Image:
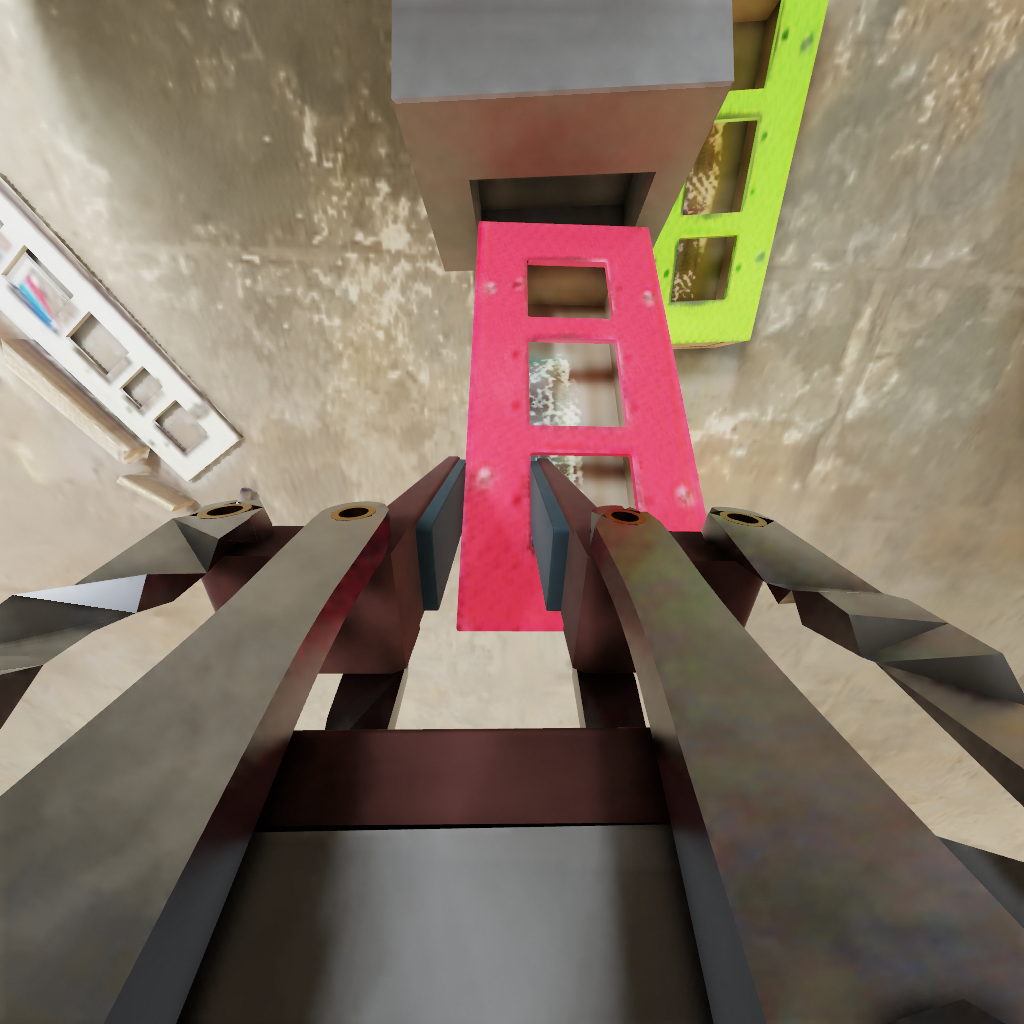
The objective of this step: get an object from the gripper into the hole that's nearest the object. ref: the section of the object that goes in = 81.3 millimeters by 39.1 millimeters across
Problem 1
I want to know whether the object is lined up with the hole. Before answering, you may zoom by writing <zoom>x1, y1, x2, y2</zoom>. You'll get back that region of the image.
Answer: <zoom>340, 110, 820, 590</zoom>
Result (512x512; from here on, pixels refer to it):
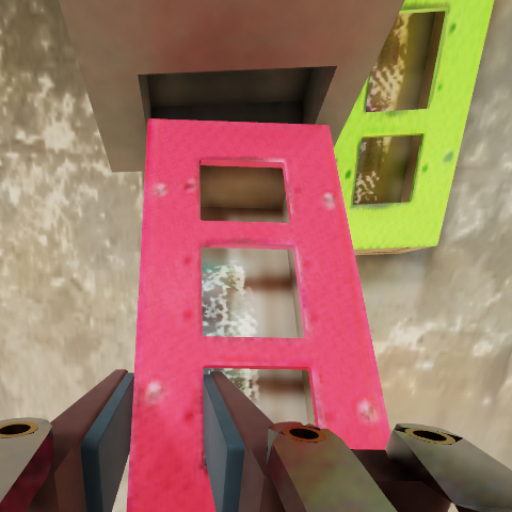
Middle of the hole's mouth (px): [230, 118]
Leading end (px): [231, 168]
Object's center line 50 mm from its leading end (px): [236, 245]
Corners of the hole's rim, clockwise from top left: [137, 74], [337, 65], [303, 153], [150, 158]
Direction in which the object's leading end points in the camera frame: [0.00, -0.95, 0.30]
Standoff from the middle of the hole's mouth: 18 mm
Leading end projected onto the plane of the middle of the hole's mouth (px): [231, 134]
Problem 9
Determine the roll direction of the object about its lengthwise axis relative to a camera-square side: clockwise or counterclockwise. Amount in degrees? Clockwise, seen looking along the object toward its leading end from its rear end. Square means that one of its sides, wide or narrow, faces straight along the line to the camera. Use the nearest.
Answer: Clockwise, 13 degrees
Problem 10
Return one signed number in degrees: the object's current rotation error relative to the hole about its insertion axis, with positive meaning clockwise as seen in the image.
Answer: 3
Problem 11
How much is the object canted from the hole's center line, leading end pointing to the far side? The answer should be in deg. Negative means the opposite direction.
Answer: 16
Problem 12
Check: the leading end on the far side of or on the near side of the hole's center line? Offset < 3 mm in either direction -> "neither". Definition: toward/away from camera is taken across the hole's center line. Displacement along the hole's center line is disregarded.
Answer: Far side
